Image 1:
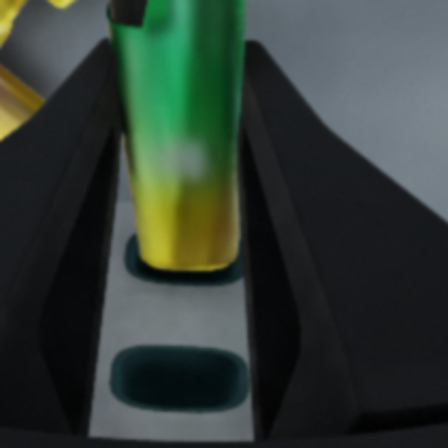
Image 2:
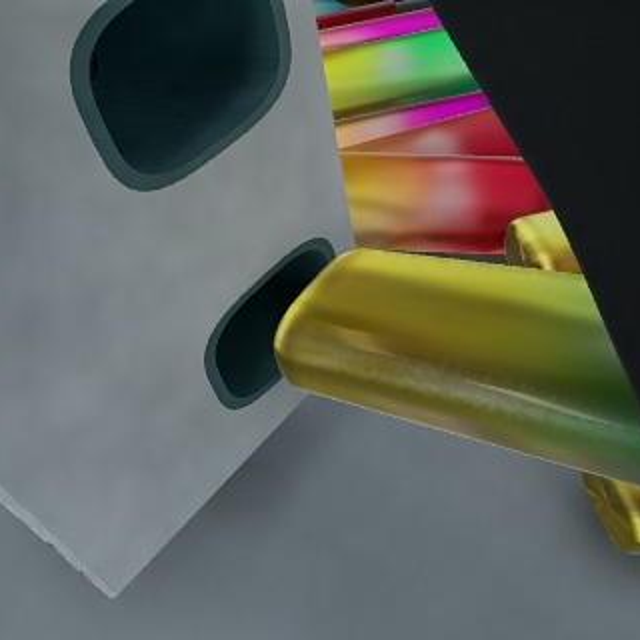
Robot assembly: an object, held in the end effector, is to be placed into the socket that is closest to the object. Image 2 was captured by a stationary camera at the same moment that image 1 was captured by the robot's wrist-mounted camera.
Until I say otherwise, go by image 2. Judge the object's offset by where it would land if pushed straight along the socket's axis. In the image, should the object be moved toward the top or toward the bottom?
Bottom
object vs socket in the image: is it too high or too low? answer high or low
high
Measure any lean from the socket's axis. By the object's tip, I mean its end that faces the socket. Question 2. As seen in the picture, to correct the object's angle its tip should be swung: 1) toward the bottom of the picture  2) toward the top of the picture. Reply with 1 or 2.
2
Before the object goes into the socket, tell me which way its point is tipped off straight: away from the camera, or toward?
Toward
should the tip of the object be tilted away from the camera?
yes
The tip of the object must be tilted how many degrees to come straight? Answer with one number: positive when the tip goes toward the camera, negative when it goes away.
-3°
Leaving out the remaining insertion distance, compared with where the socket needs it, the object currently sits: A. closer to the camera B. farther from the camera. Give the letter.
A
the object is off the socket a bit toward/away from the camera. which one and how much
toward, 3.3 mm
